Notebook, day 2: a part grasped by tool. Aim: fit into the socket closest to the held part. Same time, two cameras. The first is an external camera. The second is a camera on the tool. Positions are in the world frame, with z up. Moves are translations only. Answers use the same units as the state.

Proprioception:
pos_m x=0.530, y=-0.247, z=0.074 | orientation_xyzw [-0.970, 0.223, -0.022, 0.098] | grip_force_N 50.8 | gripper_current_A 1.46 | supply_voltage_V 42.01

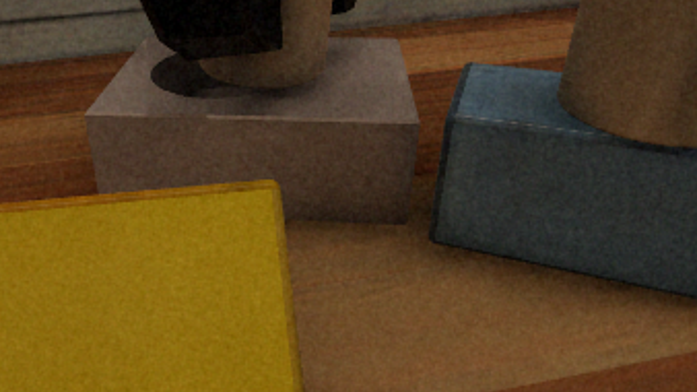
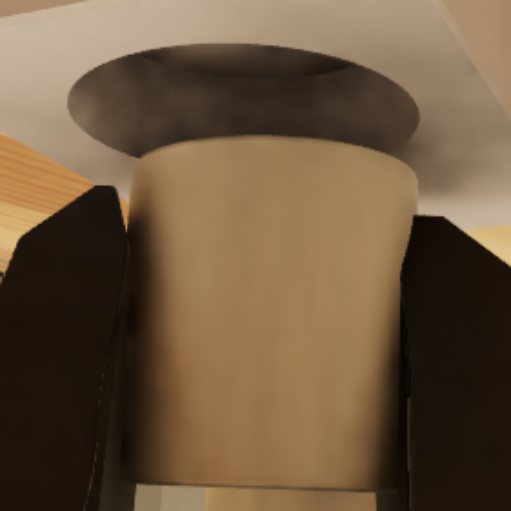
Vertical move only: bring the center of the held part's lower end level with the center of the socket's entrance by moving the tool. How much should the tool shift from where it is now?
x=0.000, y=0.000, z=-0.002
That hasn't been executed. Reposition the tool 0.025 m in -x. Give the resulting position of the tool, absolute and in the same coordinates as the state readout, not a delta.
x=0.505, y=-0.247, z=0.074
